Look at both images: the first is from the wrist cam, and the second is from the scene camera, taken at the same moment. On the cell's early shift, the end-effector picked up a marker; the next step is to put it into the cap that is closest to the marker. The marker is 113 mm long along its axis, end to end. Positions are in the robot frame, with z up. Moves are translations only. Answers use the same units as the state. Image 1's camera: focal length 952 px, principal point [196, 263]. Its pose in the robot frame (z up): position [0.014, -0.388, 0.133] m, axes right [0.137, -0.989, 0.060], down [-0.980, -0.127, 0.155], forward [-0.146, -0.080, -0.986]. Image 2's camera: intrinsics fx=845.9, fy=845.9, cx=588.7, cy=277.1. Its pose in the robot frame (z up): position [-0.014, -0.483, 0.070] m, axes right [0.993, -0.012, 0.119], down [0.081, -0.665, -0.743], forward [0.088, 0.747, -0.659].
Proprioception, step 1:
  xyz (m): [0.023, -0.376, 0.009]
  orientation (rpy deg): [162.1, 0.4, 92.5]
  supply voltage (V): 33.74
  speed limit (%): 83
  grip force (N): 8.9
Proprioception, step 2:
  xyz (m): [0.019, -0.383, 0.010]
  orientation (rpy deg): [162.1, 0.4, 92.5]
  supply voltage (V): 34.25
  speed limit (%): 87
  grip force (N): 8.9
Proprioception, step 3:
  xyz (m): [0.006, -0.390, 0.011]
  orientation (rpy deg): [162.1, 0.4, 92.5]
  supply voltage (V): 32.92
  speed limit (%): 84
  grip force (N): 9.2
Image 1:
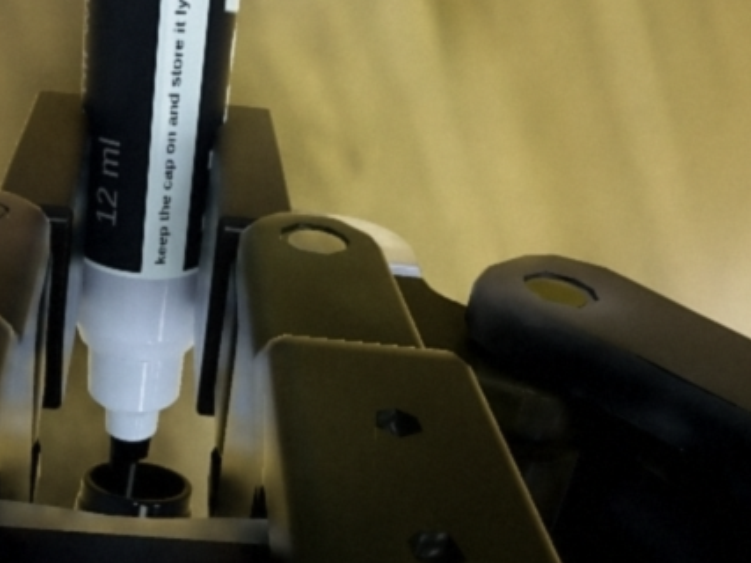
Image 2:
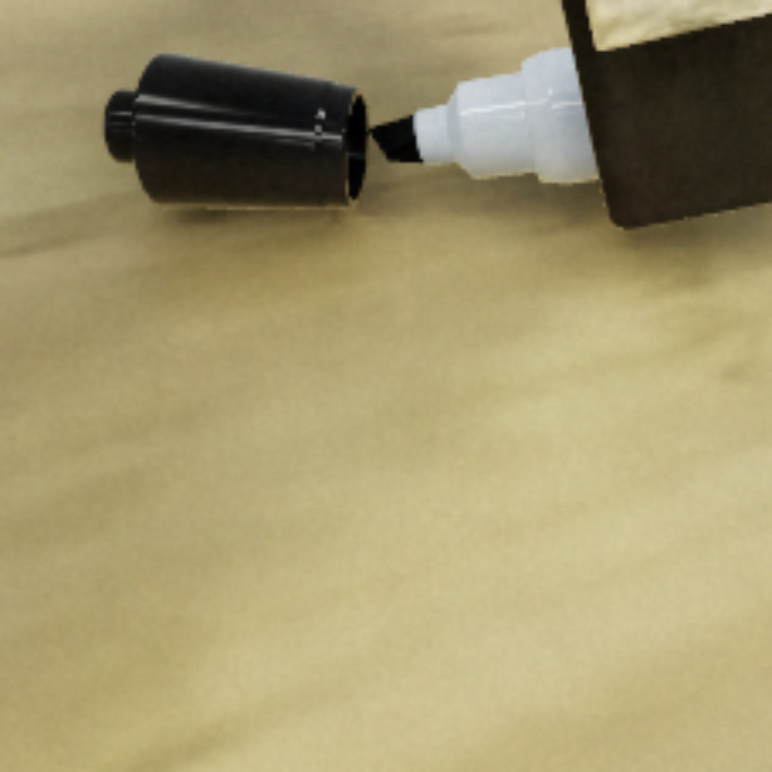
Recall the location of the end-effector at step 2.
[0.019, -0.383, 0.010]
